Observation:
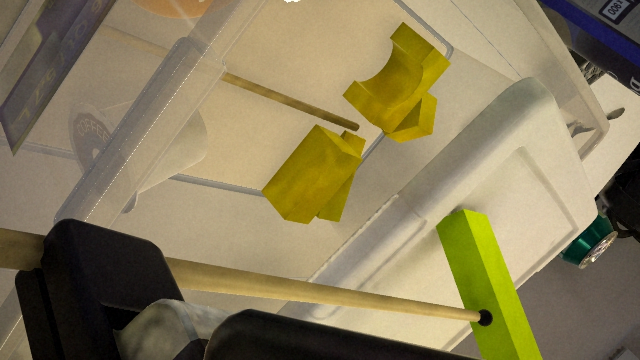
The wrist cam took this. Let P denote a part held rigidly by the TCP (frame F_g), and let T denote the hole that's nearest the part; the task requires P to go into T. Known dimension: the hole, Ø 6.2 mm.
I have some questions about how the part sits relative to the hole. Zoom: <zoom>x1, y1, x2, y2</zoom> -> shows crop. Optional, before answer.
<zoom>420, 260, 520, 360</zoom>
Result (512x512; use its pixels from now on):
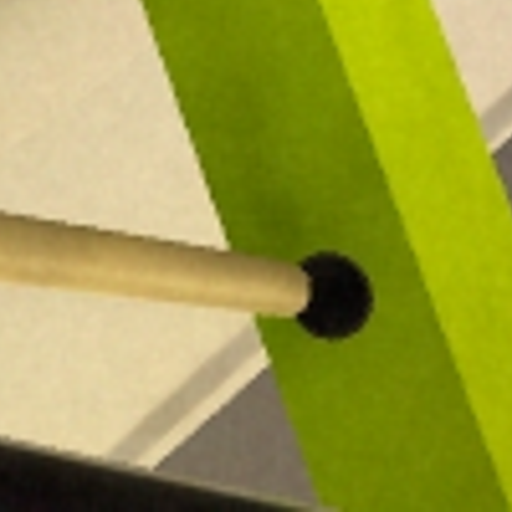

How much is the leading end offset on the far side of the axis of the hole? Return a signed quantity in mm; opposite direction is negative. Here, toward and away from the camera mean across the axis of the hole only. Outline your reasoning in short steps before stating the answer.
Leading end at (291, 289), hole at (329, 295)
Gap along the axis ≈ 2.8 mm
Pushed straight in, it lands at (302, 287)
Its miss has a component of 25.1 px away from the camera
Scale that way ≈ 11.71 px/mm
Offset = 25.1 / 11.71 = 2.1 mm
Answer: 2.1

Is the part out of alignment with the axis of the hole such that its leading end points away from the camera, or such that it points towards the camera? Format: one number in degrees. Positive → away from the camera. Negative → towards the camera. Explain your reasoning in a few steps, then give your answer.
Leading end at (291, 289)
50 mm back along its center line: (36, 252)
If it were straight, that would be at (52, 324)
The difference has a component of 4.4 px away from the camera
At about 13.34 px/mm, that's 4.4 / 13.34 = 0.3 mm
Its back end leans asin(0.3 / 50) = 0° that way
Answer: 0

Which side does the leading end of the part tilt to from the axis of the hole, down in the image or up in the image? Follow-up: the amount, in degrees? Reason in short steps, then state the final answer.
Leading end at (291, 289)
50 mm back along its center line: (36, 252)
If it were straight, that would be at (52, 324)
The difference has a component of 74.5 px up in the image
At about 14.79 px/mm, that's 74.5 / 14.79 = 5.0 mm
Its back end leans asin(5.0 / 50) = 6° that way, so its leading end points down in the image
Answer: 6° down

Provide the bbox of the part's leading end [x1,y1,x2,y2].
[266, 262, 316, 315]

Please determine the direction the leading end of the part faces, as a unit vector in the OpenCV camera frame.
[0.56, 0.23, 0.80]

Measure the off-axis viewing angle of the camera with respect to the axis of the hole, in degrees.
18
